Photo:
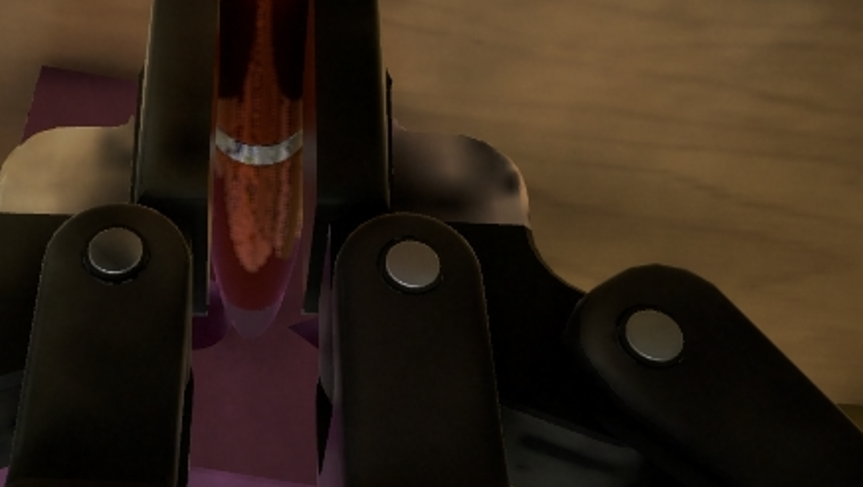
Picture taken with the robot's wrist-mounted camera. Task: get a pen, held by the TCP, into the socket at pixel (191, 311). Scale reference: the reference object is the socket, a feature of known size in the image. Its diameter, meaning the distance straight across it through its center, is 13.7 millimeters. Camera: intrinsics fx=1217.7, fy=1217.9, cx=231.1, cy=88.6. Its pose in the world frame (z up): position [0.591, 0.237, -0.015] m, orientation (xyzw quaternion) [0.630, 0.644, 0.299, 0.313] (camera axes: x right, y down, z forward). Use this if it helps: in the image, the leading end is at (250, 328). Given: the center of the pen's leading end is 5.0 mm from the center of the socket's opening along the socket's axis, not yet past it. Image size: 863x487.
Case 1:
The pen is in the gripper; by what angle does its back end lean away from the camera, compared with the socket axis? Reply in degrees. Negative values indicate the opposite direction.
-1
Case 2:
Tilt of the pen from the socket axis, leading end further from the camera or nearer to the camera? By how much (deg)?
1 degree further
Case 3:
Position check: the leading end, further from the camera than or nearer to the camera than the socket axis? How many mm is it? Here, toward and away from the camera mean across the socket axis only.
3.1 mm nearer
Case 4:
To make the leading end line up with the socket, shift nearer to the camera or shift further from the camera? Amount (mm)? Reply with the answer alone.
3.1 mm further
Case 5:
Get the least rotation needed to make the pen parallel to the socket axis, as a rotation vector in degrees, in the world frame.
[0, 0, -6]
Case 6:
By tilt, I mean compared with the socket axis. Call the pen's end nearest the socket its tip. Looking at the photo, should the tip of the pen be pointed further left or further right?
It should be pointed further left.
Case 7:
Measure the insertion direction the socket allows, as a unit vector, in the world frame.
[0.99, -0.11, 0.00]
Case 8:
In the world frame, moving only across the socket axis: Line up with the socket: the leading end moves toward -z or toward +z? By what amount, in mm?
4.9 mm -z
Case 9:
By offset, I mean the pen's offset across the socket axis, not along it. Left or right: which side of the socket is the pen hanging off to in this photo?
right
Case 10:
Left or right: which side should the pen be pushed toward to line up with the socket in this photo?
left
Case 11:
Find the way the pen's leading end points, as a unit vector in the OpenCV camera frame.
[-0.01, 0.62, 0.78]
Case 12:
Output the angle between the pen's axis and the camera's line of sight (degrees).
27
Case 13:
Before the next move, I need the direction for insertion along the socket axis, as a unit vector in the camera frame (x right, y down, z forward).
[-0.12, 0.62, 0.78]
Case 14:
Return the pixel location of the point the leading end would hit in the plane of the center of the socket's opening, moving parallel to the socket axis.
(246, 343)
